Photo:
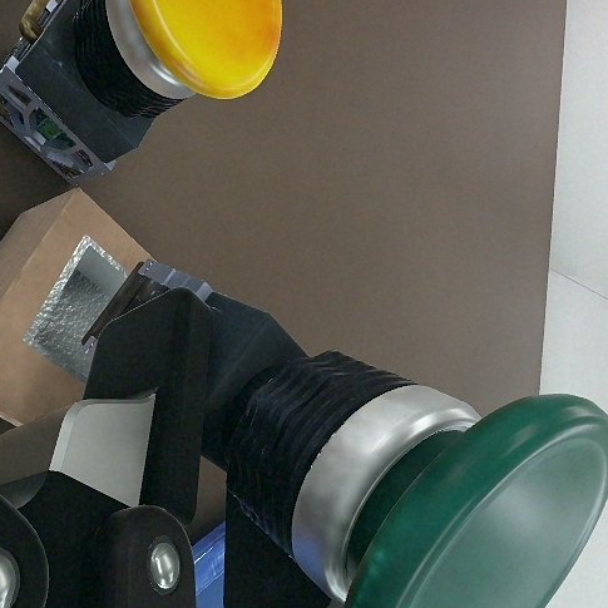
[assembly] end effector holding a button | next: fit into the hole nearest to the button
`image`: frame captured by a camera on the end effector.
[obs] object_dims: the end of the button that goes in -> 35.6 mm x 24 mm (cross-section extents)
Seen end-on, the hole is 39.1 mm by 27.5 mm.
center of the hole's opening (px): (118, 335)
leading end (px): (161, 342)
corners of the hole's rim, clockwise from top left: (89, 244), (189, 333), (144, 417), (28, 338)
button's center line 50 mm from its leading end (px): (310, 449)
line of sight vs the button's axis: 33°
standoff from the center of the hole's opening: 16 mm
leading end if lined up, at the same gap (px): (155, 337)
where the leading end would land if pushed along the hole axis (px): (123, 340)
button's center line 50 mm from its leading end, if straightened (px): (356, 357)
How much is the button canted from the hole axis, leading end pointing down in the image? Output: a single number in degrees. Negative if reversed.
-16
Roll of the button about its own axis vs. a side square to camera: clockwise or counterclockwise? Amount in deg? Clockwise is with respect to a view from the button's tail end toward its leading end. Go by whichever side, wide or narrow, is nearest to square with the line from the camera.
clockwise, 3°
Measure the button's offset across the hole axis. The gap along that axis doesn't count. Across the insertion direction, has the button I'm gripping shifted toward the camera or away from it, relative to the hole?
It has shifted away from the camera.
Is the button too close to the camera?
No.
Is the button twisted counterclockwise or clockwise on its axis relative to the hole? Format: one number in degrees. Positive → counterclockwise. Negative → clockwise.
1
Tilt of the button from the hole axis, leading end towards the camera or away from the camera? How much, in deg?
away, 7°
